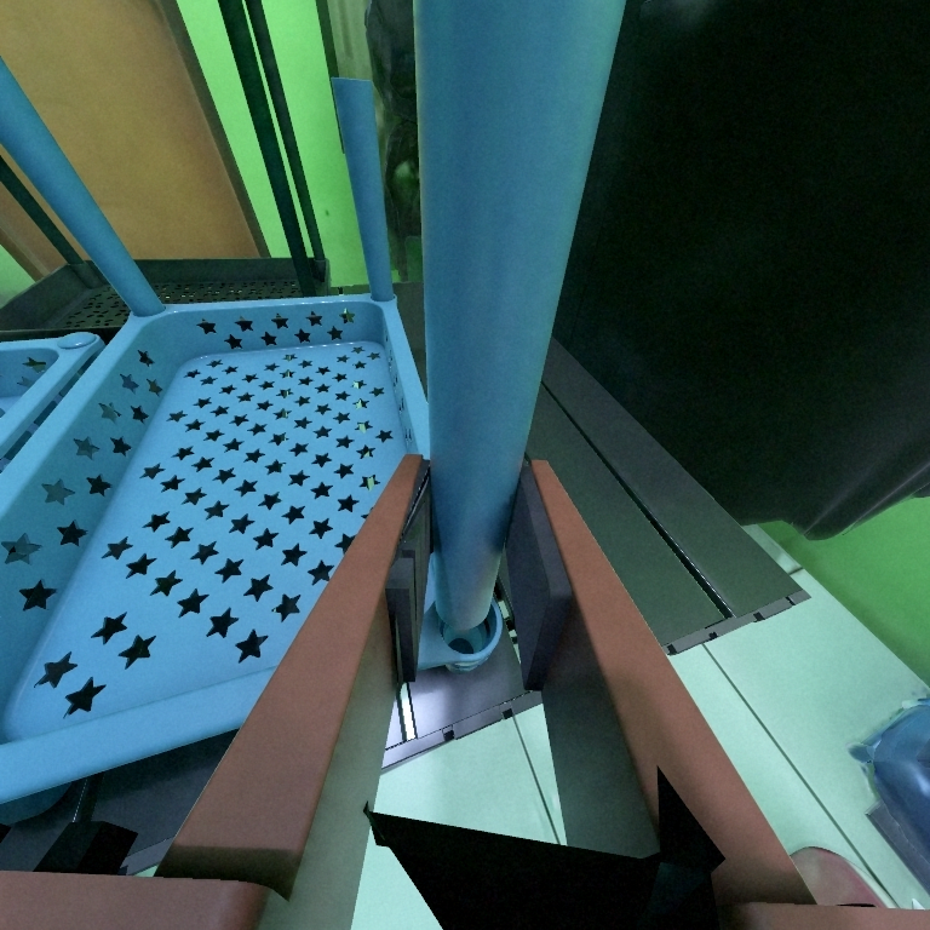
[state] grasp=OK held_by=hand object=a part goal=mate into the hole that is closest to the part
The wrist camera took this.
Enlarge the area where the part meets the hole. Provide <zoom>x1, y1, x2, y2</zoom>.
<zoom>360, 390, 660, 690</zoom>
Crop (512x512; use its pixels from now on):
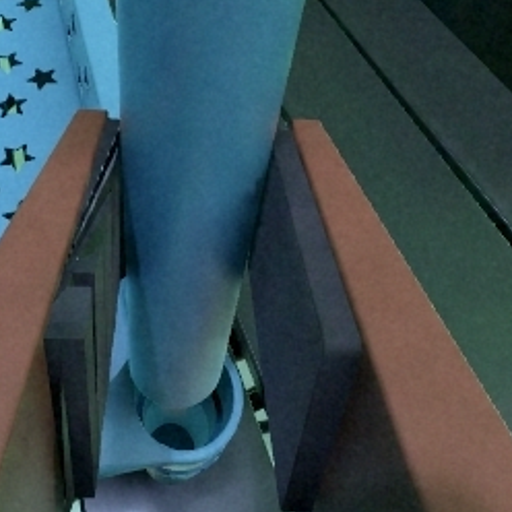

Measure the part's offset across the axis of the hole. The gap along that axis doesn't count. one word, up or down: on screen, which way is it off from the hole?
up

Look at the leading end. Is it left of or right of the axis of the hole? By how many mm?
left, 2 mm

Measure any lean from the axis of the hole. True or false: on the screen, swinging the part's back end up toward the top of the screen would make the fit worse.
True

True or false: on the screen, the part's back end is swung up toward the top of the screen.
True
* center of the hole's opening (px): x=184, y=392
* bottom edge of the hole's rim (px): x=184, y=450
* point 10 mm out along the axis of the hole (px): x=187, y=378
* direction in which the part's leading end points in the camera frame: [-0.05, 0.80, 0.60]

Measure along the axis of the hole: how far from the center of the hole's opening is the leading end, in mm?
Can't tell exactly when looking along the axis: probably 0 to 9 mm. A look from the side would settle it.
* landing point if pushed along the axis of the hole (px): x=173, y=373
